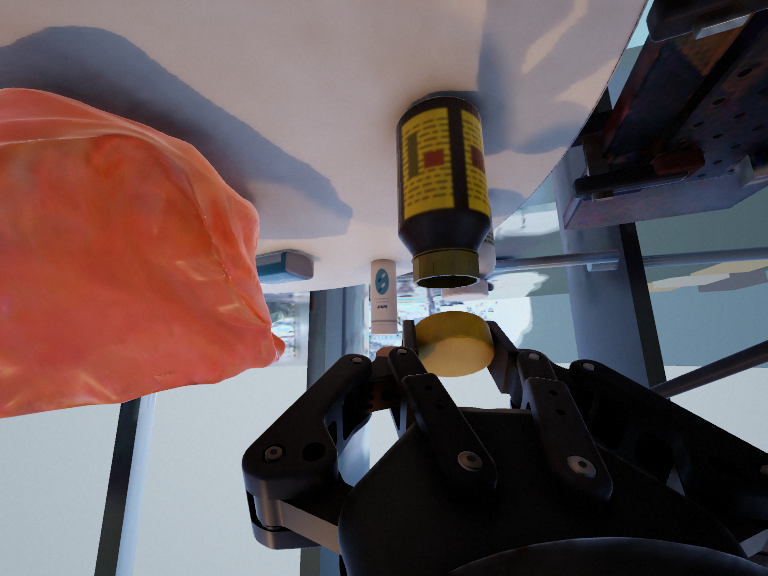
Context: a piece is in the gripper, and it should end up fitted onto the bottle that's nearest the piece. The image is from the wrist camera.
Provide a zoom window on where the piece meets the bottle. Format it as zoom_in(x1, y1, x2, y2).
zoom_in(390, 270, 510, 390)
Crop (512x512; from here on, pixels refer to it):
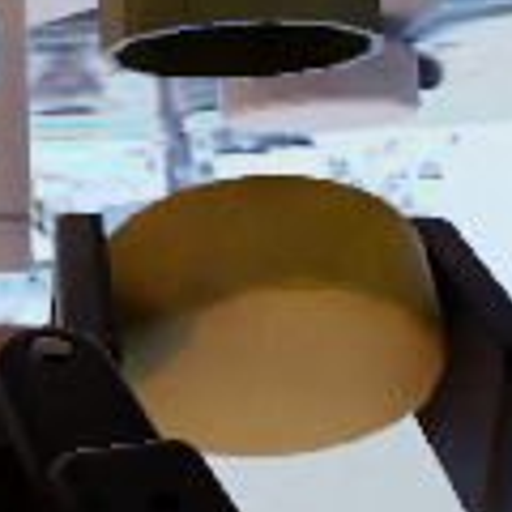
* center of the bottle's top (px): [239, 54]
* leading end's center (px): [253, 269]
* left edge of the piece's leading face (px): [90, 281]
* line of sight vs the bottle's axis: 78°
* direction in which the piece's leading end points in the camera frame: [0.04, -0.73, 0.68]
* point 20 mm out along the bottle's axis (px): [249, 209]
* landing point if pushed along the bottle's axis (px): [240, 60]
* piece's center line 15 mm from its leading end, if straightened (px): [260, 389]

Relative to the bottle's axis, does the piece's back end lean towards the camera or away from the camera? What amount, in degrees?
towards, 31°

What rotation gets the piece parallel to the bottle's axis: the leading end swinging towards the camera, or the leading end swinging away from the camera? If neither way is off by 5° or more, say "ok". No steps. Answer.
towards

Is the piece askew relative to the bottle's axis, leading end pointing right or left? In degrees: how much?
left, 4°

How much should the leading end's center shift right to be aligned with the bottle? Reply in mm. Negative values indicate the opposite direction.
-0.1

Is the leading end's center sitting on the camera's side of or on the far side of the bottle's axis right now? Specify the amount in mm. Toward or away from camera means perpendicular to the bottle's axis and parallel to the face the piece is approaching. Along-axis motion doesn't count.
Unclear from this view: somewhere between 3.0 mm to the camera's side and 9.0 mm to the far side. A closer look or another angle would help.
